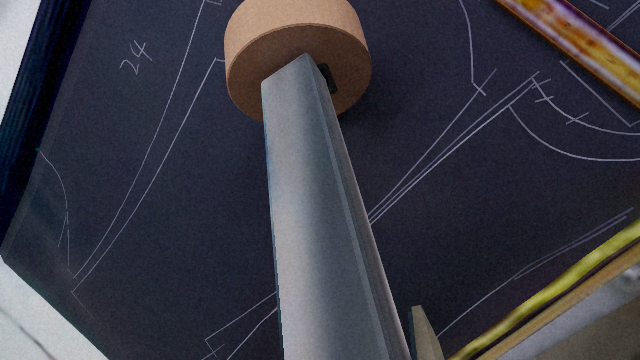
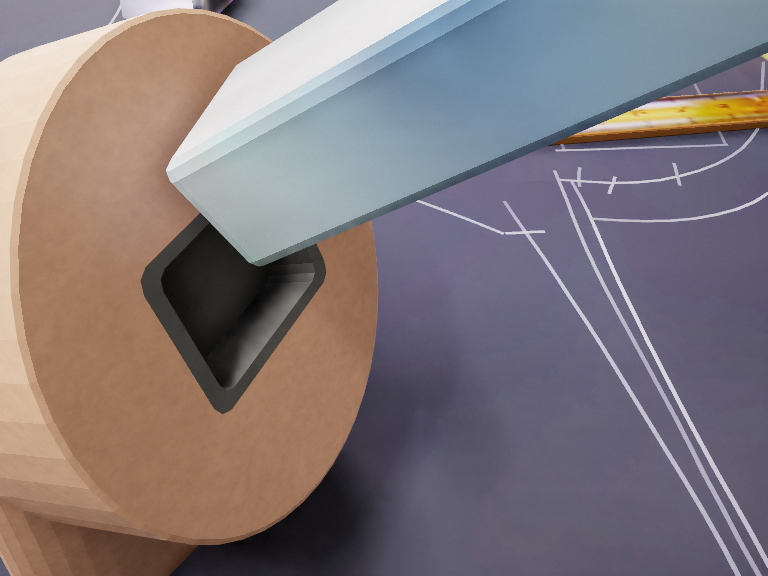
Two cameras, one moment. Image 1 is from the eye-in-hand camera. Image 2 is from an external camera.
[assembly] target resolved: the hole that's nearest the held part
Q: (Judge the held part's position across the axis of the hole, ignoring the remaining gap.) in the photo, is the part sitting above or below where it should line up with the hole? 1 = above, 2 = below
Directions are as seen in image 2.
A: 1
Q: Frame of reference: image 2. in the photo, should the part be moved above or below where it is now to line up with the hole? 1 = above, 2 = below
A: 2
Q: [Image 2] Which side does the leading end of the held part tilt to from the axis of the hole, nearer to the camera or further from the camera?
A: further
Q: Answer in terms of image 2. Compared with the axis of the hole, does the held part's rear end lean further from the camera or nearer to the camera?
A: nearer
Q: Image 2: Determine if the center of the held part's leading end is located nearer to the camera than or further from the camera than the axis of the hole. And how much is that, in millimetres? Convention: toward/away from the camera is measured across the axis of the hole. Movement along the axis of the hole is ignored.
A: 11.6 mm nearer
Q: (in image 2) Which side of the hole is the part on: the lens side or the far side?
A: the lens side
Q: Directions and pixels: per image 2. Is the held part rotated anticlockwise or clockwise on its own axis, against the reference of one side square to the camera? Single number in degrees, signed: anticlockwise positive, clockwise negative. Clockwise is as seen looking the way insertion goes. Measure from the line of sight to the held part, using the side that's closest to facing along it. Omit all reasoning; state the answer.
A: 21
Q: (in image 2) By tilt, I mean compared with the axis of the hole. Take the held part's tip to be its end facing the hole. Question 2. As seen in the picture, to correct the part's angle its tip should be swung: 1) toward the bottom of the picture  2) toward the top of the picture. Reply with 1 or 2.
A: 2
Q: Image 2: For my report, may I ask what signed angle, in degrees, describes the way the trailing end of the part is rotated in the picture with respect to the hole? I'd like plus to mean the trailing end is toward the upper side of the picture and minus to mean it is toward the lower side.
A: +14°
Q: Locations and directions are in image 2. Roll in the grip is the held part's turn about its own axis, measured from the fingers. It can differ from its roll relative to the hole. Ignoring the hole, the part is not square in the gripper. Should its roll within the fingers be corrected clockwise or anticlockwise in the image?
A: Anticlockwise
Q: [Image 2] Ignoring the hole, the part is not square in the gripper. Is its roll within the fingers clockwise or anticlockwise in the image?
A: Clockwise
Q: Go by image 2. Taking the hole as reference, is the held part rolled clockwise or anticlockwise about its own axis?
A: anticlockwise
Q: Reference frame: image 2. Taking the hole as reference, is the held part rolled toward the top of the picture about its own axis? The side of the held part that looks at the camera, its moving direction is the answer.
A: no
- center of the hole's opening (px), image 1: [302, 89]
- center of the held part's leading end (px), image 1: [293, 80]
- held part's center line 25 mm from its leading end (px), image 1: [297, 102]
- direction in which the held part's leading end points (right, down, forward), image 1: [-0.18, -0.83, 0.53]
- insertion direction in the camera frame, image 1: [-0.17, -0.94, 0.30]
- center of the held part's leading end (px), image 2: [241, 166]
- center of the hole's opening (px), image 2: [247, 275]
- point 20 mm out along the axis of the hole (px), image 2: [317, 271]
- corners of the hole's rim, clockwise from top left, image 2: [266, 164], [318, 273], [226, 397], [155, 278]
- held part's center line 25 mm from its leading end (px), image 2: [329, 119]
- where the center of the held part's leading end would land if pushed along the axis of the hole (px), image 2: [199, 172]
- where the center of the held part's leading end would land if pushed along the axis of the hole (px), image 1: [291, 67]
